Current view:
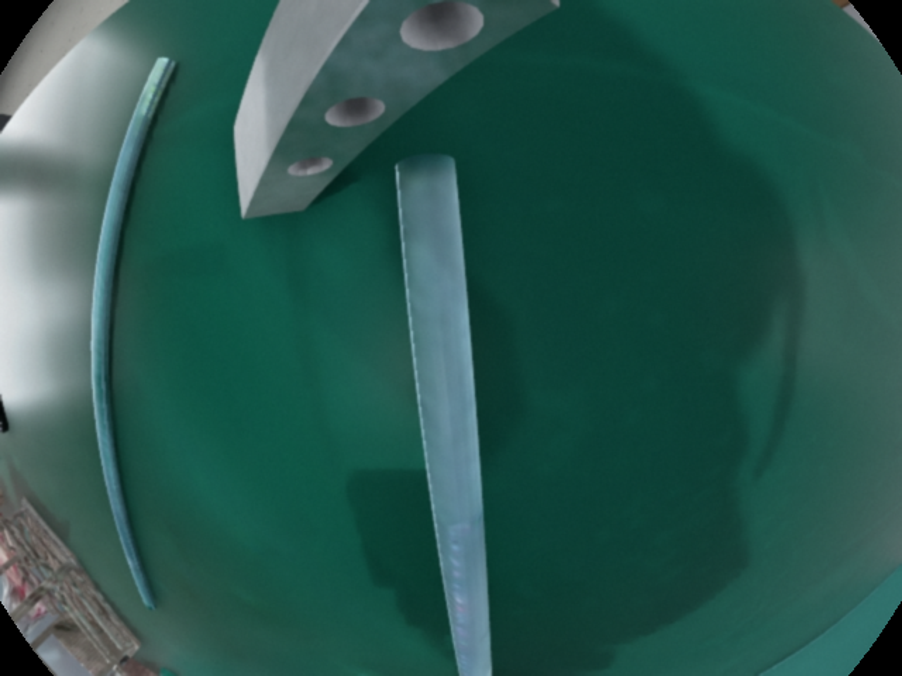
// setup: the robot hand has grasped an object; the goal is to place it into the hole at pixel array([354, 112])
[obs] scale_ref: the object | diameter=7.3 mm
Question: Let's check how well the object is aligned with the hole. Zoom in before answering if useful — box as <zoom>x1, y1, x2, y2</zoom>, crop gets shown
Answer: <zoom>200, 0, 680, 480</zoom>
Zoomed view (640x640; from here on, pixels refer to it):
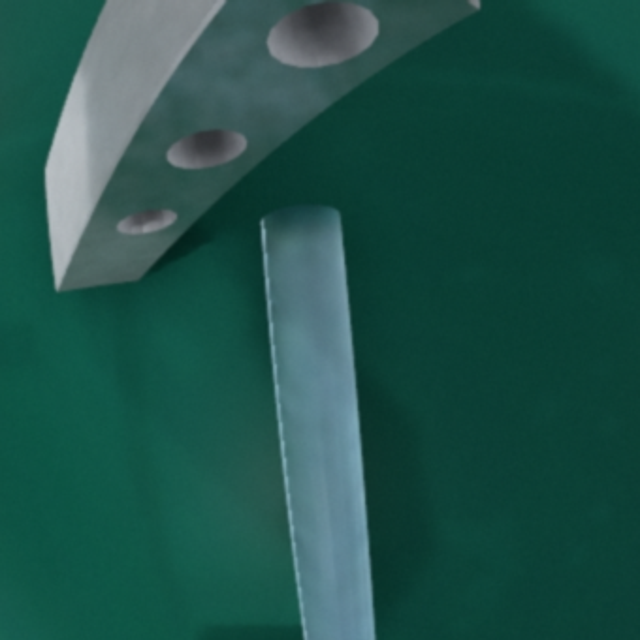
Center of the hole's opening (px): (206, 150)
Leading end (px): (300, 218)
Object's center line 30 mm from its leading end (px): (329, 530)
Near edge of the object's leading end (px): (301, 204)
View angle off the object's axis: 71°
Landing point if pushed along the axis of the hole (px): (282, 134)

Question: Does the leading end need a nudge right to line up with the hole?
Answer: No

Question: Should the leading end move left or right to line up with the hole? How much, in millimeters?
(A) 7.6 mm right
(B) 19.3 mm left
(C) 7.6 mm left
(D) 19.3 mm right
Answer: C

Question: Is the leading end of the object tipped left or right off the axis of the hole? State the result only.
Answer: Right

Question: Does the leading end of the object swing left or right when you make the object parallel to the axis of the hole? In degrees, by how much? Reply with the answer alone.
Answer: Left, 6°
